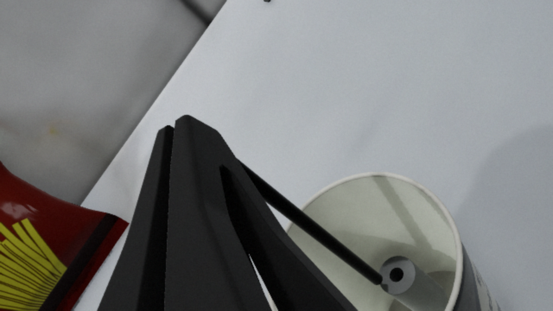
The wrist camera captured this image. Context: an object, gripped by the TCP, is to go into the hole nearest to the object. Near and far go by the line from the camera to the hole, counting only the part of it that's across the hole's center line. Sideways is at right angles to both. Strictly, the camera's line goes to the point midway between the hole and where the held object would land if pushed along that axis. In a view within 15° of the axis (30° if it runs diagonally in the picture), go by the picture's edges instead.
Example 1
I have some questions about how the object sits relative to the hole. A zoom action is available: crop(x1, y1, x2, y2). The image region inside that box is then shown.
crop(340, 211, 440, 311)
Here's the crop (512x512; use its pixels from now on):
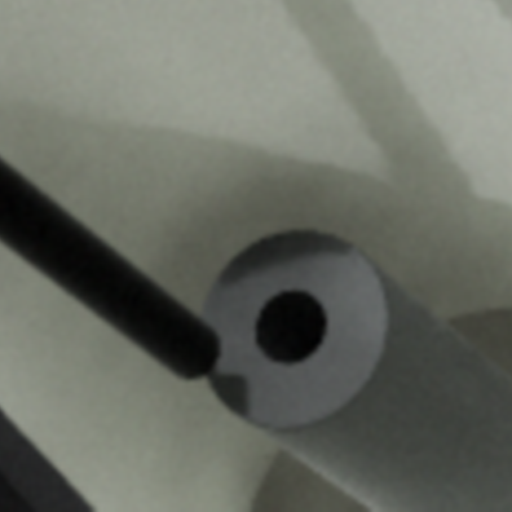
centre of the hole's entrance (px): (290, 326)
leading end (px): (191, 350)
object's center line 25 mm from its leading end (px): (52, 240)
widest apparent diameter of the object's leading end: 61 px
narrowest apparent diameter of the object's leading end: 54 px
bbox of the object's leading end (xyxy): [163, 320, 220, 380]
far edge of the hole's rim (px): (262, 306)
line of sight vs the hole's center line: 31°
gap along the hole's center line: 6 mm
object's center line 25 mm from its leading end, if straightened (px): (37, 240)
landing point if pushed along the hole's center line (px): (227, 375)

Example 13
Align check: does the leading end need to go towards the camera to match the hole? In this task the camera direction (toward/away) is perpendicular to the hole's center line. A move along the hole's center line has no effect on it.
yes

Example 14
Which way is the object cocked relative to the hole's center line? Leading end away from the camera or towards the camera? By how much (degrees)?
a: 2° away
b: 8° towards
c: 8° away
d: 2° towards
a

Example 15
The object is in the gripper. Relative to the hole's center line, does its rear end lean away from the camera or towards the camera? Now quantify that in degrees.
towards, 2°

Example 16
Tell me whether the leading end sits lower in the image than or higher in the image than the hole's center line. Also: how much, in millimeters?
lower, 6 mm

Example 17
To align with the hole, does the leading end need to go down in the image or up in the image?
up
